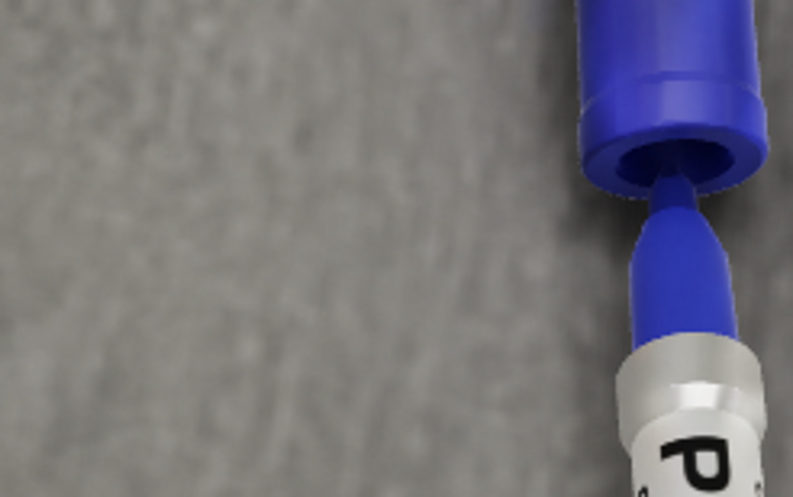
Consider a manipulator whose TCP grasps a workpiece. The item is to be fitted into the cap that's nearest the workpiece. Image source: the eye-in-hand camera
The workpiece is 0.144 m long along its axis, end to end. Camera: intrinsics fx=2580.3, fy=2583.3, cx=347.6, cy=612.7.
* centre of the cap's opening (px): [674, 164]
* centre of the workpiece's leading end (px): [669, 169]
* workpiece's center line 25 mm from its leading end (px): [690, 399]
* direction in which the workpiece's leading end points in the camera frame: [0.01, -0.83, 0.56]
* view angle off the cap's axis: 66.2°
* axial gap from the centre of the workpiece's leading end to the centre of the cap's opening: 0.4 mm
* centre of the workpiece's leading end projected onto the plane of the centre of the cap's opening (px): [669, 164]
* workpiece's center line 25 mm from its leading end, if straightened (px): [687, 449]

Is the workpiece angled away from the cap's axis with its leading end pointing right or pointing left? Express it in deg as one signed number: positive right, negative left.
-1.0

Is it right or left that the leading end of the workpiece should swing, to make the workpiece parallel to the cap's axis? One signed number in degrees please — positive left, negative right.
-1.0

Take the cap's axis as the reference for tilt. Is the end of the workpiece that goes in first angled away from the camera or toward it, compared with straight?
away

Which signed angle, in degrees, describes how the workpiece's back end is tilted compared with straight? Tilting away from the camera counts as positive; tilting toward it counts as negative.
-19.9°
